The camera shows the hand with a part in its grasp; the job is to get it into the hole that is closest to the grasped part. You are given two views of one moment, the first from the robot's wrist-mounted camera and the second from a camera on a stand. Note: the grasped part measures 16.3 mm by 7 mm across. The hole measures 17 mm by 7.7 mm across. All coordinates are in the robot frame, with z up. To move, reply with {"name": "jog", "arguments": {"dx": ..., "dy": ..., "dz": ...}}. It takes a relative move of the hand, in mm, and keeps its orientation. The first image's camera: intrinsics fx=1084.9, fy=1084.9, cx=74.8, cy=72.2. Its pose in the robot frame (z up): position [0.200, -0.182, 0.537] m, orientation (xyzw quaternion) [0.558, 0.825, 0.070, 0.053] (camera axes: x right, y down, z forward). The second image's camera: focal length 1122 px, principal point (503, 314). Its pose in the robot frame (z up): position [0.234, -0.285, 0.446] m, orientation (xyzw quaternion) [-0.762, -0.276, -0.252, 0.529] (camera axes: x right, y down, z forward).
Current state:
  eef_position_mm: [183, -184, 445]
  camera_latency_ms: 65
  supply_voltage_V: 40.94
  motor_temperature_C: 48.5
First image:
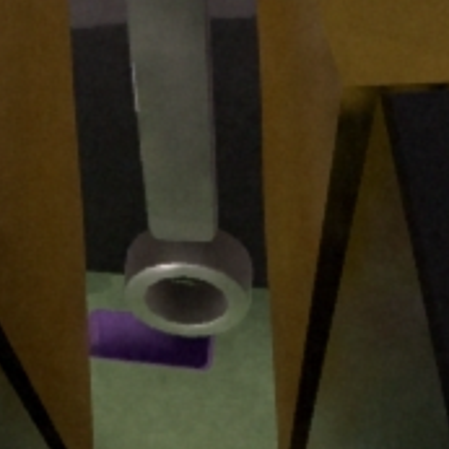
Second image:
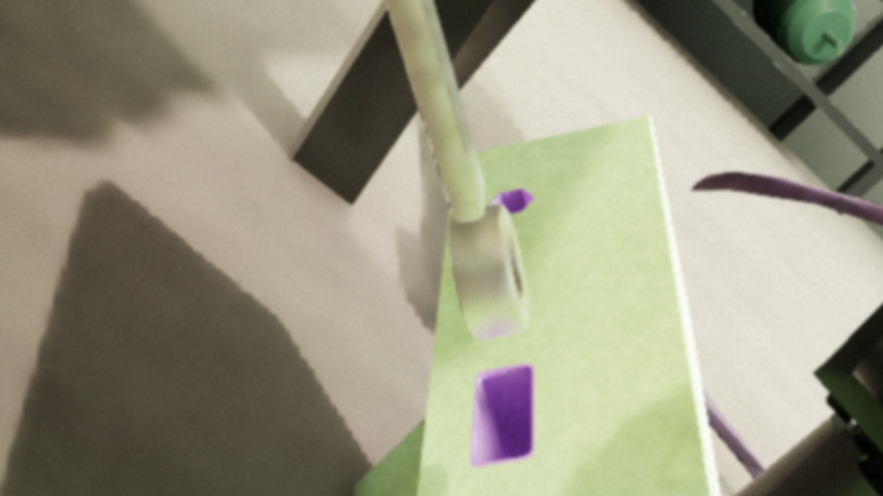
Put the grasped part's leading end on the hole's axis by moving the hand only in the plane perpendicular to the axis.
{"name": "jog", "arguments": {"dx": 1, "dy": -6, "dz": -3}}

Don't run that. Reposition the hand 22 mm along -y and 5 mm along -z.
{"name": "jog", "arguments": {"dx": 0, "dy": -22, "dz": -5}}

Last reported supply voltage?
40.94 V
